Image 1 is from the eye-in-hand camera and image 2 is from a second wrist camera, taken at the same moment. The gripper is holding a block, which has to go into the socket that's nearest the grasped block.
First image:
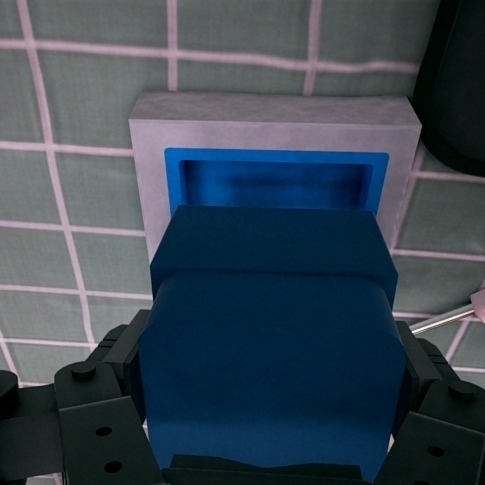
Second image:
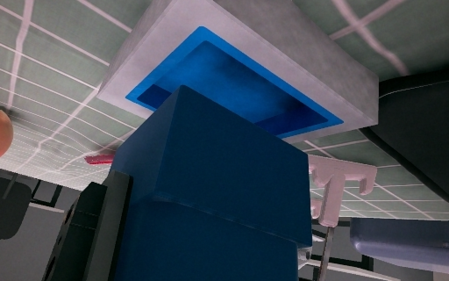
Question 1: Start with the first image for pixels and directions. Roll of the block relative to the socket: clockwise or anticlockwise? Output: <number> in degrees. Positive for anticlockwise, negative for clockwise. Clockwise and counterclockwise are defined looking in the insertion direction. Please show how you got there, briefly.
Across its leading end, its midline runs from (180, 287) to (362, 294)
Matched to the socket, that would run from (180, 286) to (362, 295)
So it's rolled about 1° anticlockwise
=> +1
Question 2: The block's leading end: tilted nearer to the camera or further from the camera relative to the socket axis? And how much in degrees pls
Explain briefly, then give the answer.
If it were straight, the block would be seen about 45° from end-on
It's seen about 33° from end-on
Its tail end leans 45 - 33 = 12° nearer to the camera, so its leading end points further from the camera
=> 12 degrees further
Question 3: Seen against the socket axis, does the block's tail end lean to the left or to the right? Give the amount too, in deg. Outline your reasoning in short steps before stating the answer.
Leading end at (270, 290)
50 mm back along its center line: (267, 395)
If it were straight, that would be at (272, 421)
The difference has a component of 4.3 px to the left
At about 3.77 px/mm, that's 4.3 / 3.77 = 1.1 mm
Its tail end leans asin(1.1 / 50) = 1° that way, so its leading end points to the right
=> 1 degree left
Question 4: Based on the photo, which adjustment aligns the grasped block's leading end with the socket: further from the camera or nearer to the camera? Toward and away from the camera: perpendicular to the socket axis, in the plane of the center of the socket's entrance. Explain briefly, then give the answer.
The first image: leading end at (270, 290), socket at (271, 238)
The second image: leading end at (207, 151), socket at (225, 109)
Let g be the gap along the axis, d the offset away from the first image's camera, and s the offset to the right in the first image
s ≈ -0.5 mm
In the first image it looks 18.3 mm out along the axis: 0.63 g + 0.78 d = 18.3
In the second image it looks 20.6 mm out along the axis: 0.89 g + 0.4 d + 0.21 s = 20.6
Solving: g = 20.0 mm, d = 7.3 mm
=> nearer
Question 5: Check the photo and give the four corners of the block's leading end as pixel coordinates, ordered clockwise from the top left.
(175, 204), (374, 210), (352, 365), (185, 357)
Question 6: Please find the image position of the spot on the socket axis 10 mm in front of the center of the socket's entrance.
(271, 255)
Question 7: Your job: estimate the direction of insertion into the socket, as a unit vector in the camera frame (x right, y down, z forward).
[0.03, -0.63, 0.77]
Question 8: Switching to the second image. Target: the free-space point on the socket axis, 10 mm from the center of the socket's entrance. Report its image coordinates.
(221, 129)
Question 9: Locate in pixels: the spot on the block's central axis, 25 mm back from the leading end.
(198, 205)
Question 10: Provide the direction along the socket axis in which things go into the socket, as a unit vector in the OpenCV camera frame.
[0.20, -0.91, 0.36]
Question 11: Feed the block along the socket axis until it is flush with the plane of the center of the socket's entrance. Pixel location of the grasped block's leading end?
(216, 113)
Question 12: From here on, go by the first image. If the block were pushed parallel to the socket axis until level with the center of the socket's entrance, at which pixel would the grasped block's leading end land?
(270, 253)
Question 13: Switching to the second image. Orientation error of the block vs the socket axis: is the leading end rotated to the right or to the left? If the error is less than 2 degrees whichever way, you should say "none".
left
